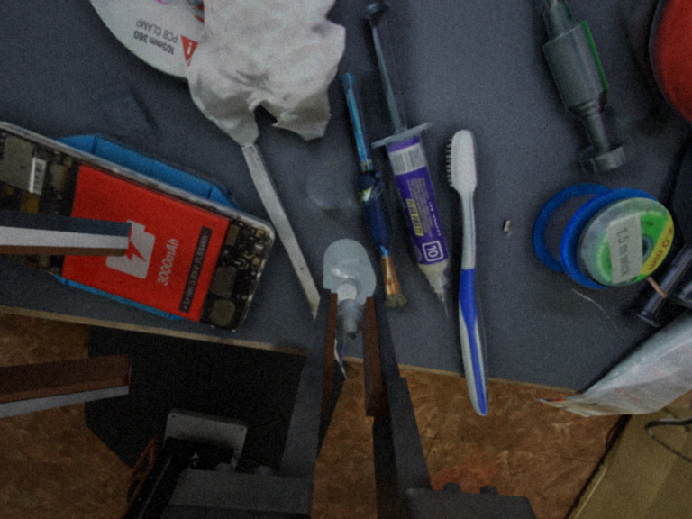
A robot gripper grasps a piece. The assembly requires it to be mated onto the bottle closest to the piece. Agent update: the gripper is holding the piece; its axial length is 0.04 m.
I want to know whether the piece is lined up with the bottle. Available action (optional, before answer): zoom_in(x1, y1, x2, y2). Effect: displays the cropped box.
zoom_in(290, 250, 390, 350)
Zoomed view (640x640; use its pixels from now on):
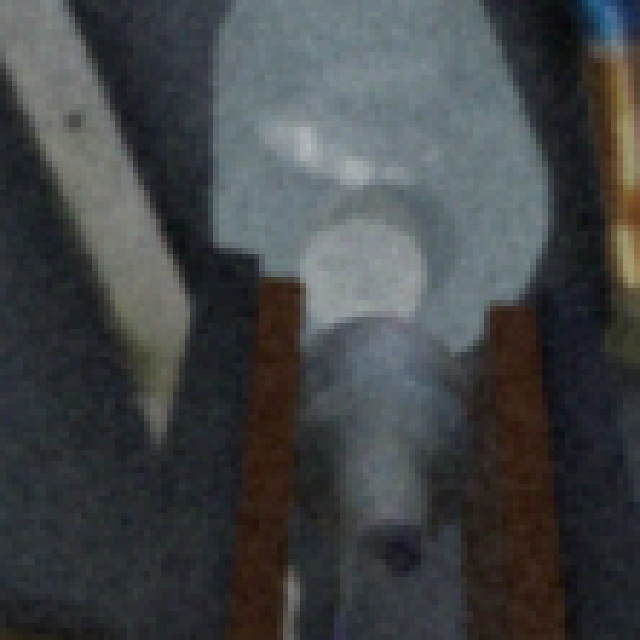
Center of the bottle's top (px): (361, 279)
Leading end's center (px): (375, 399)
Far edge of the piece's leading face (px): (384, 482)
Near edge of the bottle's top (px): (354, 219)
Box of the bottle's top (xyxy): [296, 219, 425, 337]
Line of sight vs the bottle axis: 25°
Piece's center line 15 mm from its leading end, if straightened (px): (388, 512)
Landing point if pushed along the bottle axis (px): (365, 318)
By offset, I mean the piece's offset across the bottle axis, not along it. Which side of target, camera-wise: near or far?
Far.
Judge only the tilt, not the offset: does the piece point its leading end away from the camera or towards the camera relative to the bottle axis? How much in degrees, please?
1° away
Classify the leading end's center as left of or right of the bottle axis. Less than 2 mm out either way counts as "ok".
ok
